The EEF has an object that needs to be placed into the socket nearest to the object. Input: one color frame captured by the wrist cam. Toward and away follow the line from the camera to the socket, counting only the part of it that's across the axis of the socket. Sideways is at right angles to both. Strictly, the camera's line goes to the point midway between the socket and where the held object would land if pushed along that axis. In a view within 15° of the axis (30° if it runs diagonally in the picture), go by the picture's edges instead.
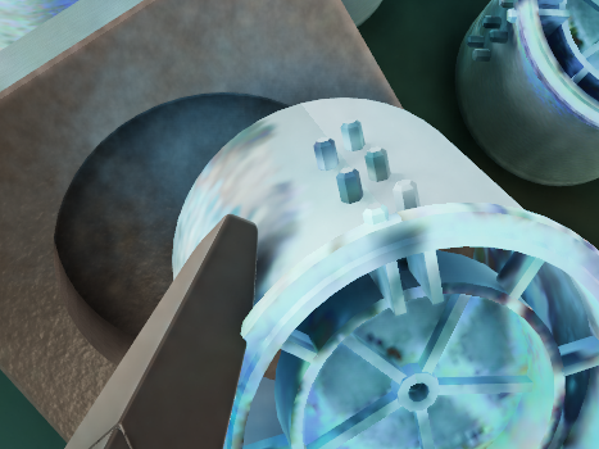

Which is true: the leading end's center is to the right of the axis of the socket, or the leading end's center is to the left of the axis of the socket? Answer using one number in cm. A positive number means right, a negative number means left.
1.60
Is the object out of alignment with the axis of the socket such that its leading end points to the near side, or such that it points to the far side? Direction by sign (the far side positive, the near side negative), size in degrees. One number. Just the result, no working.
0
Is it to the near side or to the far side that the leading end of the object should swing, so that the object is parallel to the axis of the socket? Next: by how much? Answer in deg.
0°
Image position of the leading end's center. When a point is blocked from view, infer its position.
(333, 252)
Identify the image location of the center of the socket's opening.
(221, 250)
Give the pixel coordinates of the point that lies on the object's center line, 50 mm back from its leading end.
(431, 412)
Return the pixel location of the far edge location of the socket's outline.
(286, 372)
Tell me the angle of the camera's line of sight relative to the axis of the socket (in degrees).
24°
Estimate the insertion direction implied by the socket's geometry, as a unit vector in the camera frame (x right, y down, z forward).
[-0.27, -0.38, 0.88]
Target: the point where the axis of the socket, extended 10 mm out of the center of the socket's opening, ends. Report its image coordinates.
(230, 273)
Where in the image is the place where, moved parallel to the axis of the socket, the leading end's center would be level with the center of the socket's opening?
(317, 226)
